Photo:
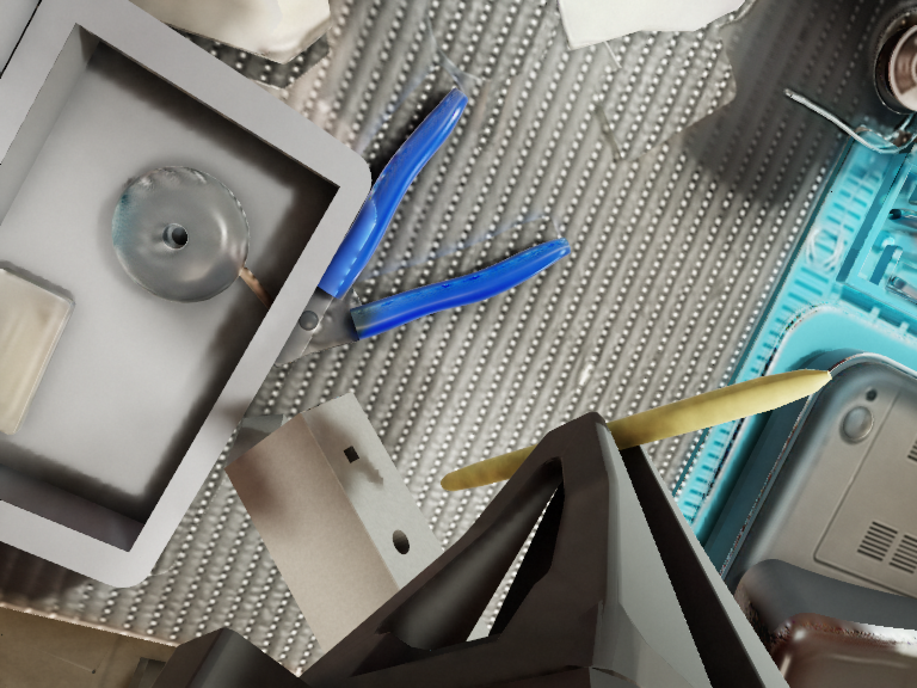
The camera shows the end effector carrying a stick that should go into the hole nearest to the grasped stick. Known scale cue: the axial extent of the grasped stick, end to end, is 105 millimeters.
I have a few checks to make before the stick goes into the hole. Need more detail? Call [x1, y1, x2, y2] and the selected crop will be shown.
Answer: [310, 380, 530, 600]
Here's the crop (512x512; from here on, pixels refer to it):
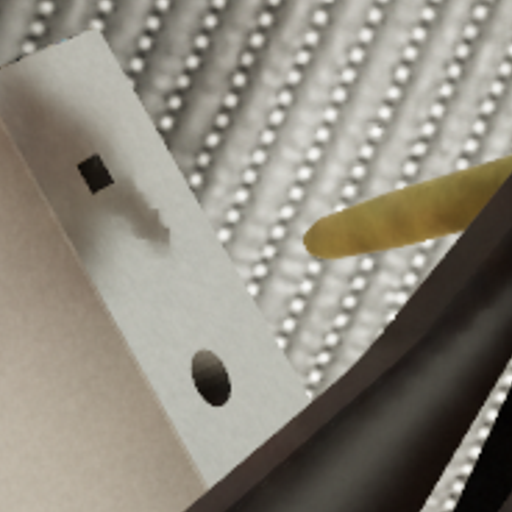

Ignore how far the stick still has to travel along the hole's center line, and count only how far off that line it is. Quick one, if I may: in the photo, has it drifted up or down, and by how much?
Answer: Up, 9.2 mm

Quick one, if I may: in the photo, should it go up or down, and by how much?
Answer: Down, 9.2 mm

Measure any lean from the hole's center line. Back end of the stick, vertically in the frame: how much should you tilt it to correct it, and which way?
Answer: 7°, up

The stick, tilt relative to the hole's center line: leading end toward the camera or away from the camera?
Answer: away

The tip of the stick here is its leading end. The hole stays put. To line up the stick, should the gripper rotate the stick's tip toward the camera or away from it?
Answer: Rotate the tip 12° toward the camera.

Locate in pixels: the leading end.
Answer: (312, 243)

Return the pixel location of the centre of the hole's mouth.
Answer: (211, 377)

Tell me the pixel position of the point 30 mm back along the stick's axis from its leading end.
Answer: (482, 194)

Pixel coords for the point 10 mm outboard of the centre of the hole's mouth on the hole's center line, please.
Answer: (263, 353)

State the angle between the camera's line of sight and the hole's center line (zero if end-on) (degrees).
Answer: 45°

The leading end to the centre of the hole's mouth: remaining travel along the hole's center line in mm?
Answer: 24.4 mm

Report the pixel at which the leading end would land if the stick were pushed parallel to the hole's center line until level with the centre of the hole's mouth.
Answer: (182, 310)

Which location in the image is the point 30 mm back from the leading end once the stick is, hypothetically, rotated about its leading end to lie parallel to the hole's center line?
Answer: (499, 145)

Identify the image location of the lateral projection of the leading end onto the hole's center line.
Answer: (344, 314)
